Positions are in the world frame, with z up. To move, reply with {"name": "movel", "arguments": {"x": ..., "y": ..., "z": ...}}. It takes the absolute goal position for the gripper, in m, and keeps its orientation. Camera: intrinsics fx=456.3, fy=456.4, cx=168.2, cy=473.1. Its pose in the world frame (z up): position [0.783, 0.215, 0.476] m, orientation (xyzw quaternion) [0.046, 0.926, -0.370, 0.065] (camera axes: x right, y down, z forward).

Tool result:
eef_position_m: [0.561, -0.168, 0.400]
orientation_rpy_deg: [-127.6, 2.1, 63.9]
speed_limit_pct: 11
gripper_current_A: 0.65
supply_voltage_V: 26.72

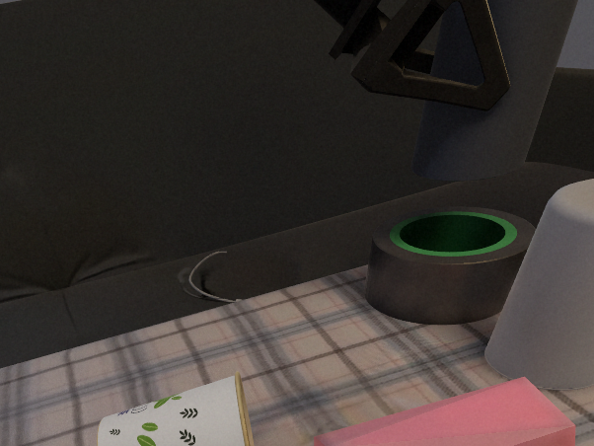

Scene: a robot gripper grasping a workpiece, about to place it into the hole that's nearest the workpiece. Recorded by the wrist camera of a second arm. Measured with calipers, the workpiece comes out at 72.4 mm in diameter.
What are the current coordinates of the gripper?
[0.561, -0.168, 0.400]
